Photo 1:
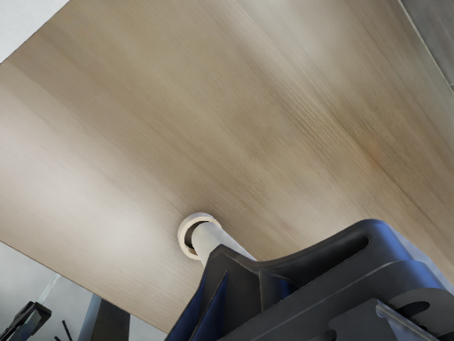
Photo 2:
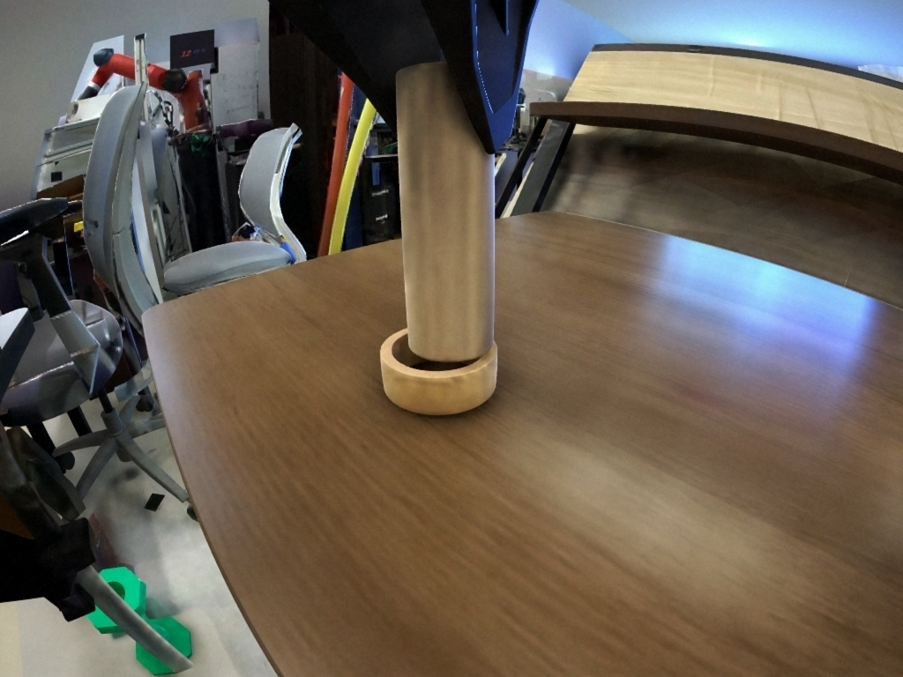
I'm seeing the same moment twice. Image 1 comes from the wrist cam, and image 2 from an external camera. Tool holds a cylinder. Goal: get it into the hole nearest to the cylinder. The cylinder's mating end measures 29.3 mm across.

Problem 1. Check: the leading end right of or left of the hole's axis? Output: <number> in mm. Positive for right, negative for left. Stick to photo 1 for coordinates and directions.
4.4
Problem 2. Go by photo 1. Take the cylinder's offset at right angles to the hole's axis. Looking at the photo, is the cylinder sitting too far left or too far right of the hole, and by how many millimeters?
Too far right, 4.4 mm
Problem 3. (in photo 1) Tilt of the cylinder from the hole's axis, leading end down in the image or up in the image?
Down
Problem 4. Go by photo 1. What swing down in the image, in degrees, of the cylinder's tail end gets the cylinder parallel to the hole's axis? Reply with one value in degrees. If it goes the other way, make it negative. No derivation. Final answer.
2
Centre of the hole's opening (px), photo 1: (202, 238)
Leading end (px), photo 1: (207, 237)
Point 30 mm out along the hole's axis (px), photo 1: (210, 251)
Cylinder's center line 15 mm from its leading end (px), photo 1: (211, 243)
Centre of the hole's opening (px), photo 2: (438, 346)
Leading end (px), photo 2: (451, 343)
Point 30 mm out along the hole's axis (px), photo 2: (435, 263)
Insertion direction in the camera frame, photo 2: [0.02, 0.89, 0.45]
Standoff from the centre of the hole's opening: 1.1 mm
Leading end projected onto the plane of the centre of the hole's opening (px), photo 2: (451, 346)
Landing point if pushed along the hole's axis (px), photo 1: (206, 237)
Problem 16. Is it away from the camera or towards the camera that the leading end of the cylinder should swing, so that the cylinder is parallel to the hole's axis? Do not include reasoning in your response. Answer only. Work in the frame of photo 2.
Away
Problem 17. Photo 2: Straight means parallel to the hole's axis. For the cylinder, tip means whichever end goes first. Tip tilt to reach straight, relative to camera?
3° away from the camera.
